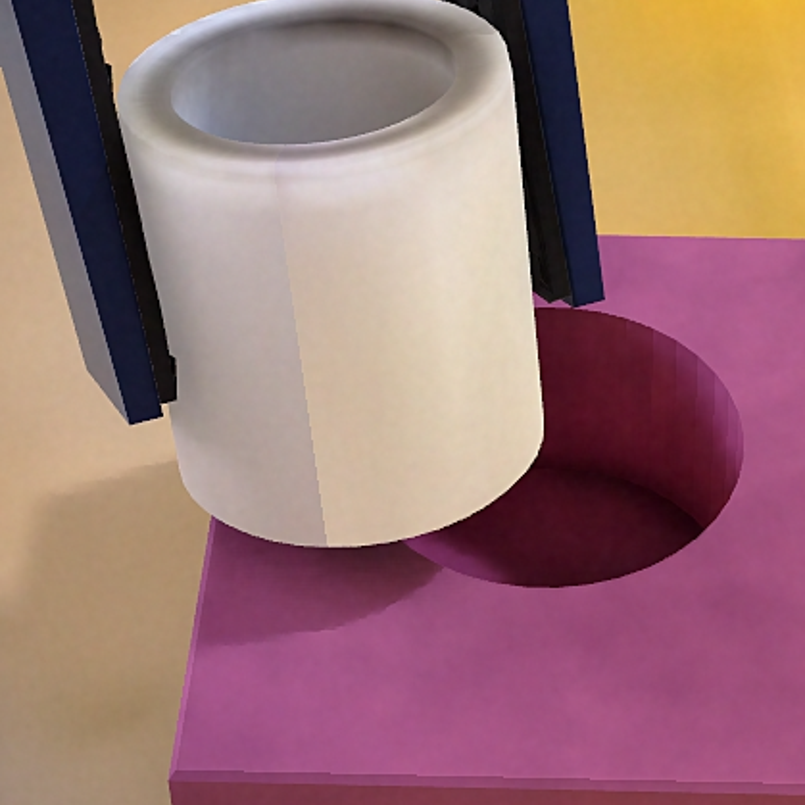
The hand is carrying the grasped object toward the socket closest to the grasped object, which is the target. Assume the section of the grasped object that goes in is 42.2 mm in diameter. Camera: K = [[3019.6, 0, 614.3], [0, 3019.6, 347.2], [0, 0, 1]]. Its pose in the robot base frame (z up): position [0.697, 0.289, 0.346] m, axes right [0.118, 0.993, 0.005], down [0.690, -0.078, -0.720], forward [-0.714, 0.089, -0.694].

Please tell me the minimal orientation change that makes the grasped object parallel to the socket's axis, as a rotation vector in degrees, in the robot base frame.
[-3, 13, 0]
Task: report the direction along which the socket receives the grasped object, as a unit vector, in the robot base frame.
[0.00, 0.00, -1.00]
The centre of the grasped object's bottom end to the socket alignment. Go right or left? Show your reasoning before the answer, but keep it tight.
Leading end at [362, 445], socket at [548, 441]
Gap along the axis ≈ 4.8 mm
Pushed straight in, it lands at [364, 473]
Its miss has a component of 185.4 px left
Scale that way ≈ 8.56 px/mm
Offset = 185.4 / 8.56 = 21.7 mm
Answer: Right
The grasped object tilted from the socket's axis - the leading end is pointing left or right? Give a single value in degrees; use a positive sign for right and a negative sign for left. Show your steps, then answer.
Leading end at [362, 445]
30 mm back along its center line: [332, 217]
If it were straight, that would be at [347, 252]
The difference has a component of 15.6 px left
At about 9.19 px/mm, that's 15.6 / 9.19 = 1.7 mm
Its back end leans asin(1.7 / 30) = 3° that way, so its leading end points right
Answer: 3
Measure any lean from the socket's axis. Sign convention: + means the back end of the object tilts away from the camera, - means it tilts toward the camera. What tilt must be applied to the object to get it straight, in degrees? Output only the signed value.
-13
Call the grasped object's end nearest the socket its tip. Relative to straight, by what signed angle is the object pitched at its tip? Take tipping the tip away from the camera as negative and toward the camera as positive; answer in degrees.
+13°
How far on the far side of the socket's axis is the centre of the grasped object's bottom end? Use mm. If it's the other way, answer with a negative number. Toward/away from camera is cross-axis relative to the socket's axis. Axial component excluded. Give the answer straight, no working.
-4.0
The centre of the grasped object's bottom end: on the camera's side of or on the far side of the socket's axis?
Camera's side
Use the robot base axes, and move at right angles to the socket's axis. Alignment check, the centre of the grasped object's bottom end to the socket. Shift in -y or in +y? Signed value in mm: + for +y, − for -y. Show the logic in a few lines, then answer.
Move right ≈ 21.7 mm, along [0.05, 1.00, 0.00]
Move away from the camera ≈ 4.0 mm, along [-1.00, 0.05, 0.00]
y: 21.7 × 1.0 + 4.0 × 0.05 = 21.9 mm
Answer: 21.9
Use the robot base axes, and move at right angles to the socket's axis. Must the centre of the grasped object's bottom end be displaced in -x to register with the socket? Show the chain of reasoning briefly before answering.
Move right ≈ 21.7 mm, along [0.05, 1.00, 0.00]
Move away from the camera ≈ 4.0 mm, along [-1.00, 0.05, 0.00]
x: 21.7 × 0.05 + 4.0 × -1.0 = -2.9 mm
Answer: Yes
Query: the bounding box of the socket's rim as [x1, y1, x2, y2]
[352, 307, 743, 587]
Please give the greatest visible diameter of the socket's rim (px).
391
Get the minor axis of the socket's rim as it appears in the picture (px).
279
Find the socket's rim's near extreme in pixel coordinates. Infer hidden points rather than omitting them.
[559, 587]
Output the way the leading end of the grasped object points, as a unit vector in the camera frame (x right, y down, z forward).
[0.07, 0.85, 0.52]
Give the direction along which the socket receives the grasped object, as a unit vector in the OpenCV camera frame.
[-0.01, 0.72, 0.69]
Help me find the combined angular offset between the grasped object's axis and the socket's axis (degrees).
13
